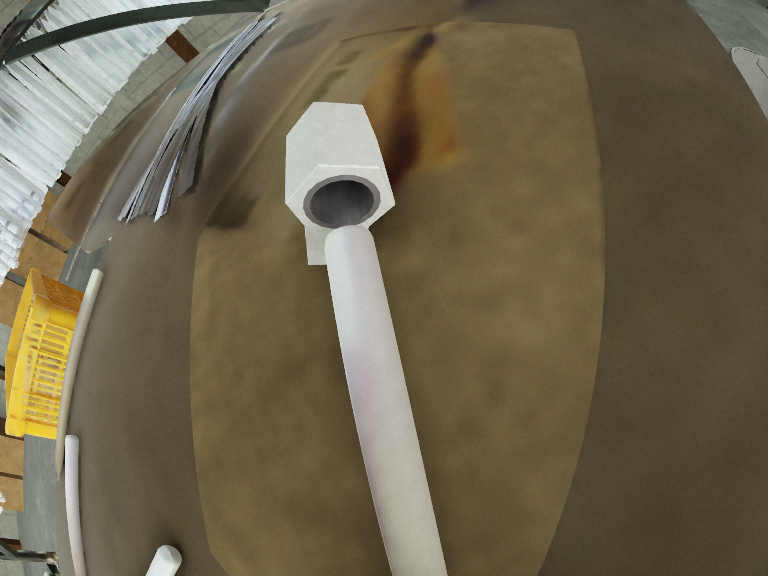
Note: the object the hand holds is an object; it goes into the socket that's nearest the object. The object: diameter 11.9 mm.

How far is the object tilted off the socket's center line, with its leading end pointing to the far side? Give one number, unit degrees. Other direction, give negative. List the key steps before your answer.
If it were straight, the object would be seen about 53° from end-on
It's seen about 58° from end-on
Its tail end leans 58 - 53 = 5° to the far side, so its leading end points to the near side
Answer: -5
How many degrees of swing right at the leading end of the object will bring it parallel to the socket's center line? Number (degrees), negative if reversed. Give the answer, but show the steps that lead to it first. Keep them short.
Leading end at [347, 235]
50 mm back along its center line: [391, 452]
If it were straight, that would be at [386, 455]
The difference has a component of 6.3 px right
At about 5.23 px/mm, that's 6.3 / 5.23 = 1.2 mm
Its tail end leans asin(1.2 / 50) = 1° that way, so its leading end points left
Answer: +1
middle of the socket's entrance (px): [342, 203]
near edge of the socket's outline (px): [338, 180]
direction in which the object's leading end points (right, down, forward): [-0.21, -0.90, 0.37]
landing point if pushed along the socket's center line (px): [342, 202]
